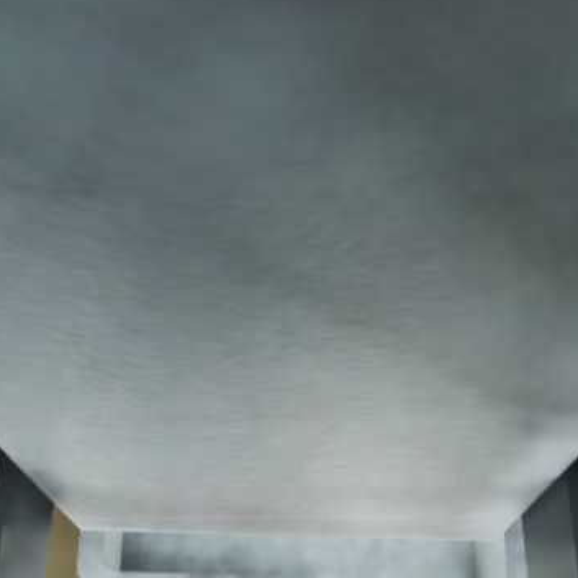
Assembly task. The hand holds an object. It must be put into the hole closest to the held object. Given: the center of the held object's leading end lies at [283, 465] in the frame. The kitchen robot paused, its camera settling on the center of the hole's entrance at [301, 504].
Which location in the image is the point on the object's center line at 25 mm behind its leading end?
[274, 413]
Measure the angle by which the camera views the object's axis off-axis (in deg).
14
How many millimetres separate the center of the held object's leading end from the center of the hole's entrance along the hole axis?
Unclear when looking along the axis: probably 5 to 23 mm. A side view would help.
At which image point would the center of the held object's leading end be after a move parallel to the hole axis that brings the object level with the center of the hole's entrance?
[280, 490]
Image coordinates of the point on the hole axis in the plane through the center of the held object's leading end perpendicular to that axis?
[306, 480]
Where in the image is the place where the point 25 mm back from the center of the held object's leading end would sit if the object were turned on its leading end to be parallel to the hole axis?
[289, 412]
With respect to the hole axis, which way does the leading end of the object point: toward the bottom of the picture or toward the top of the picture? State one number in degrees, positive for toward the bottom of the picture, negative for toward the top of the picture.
0
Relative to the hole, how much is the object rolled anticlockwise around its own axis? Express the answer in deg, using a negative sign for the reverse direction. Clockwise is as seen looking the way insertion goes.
-1
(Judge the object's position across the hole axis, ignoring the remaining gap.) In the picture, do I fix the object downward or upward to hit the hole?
Fix it downward in the picture.
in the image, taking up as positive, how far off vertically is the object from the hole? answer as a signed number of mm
+2.1 mm
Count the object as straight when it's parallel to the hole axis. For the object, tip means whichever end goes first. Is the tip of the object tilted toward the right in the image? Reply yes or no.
yes
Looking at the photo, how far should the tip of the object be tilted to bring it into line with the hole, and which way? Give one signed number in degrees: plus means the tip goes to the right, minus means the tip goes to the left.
-4°
